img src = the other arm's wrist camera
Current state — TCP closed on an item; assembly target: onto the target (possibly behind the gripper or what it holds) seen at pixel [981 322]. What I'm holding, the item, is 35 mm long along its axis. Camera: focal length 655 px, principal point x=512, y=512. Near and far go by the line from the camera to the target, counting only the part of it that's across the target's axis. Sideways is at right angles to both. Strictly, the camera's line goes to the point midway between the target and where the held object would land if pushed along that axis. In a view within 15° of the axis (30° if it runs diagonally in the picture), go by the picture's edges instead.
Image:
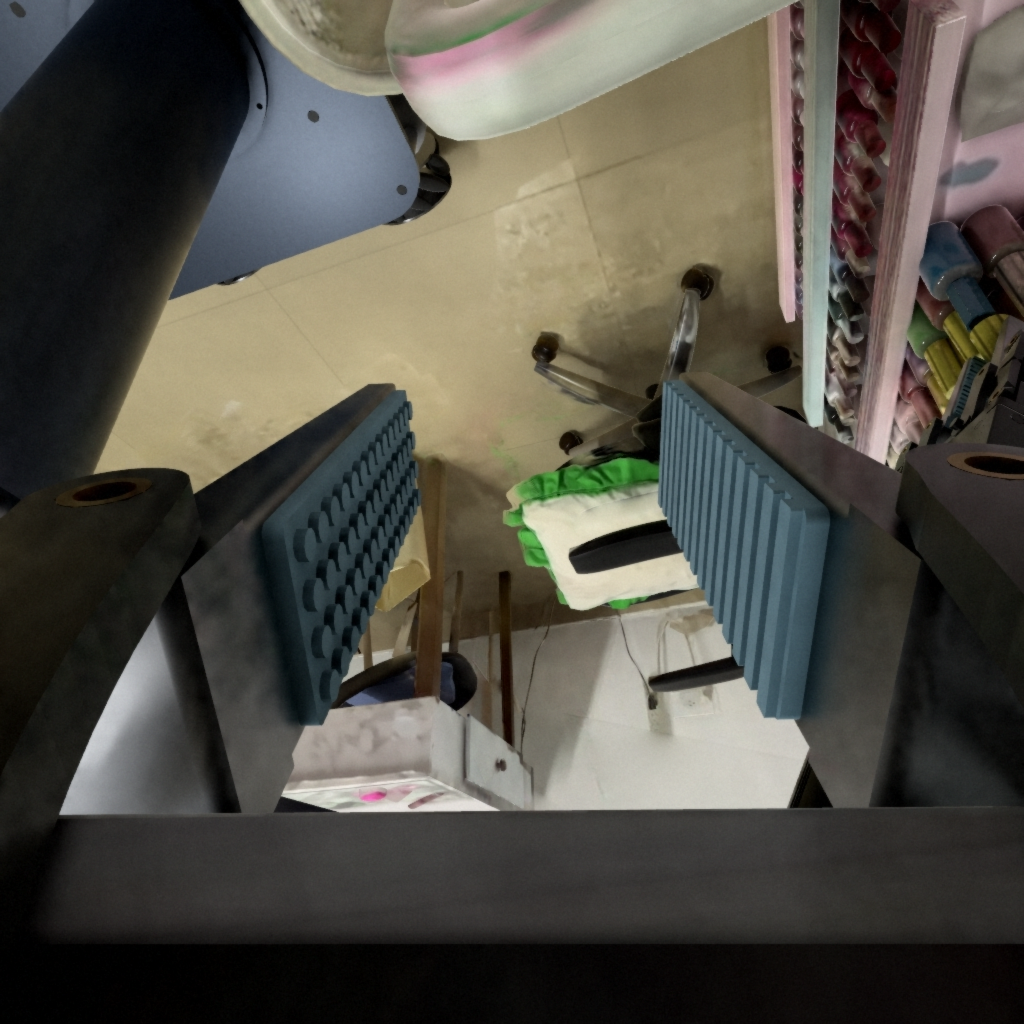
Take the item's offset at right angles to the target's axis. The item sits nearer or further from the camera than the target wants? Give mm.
Further, 2 mm.

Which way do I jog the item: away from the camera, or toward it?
toward

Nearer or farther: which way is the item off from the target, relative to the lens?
Farther

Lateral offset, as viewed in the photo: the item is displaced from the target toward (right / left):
Right
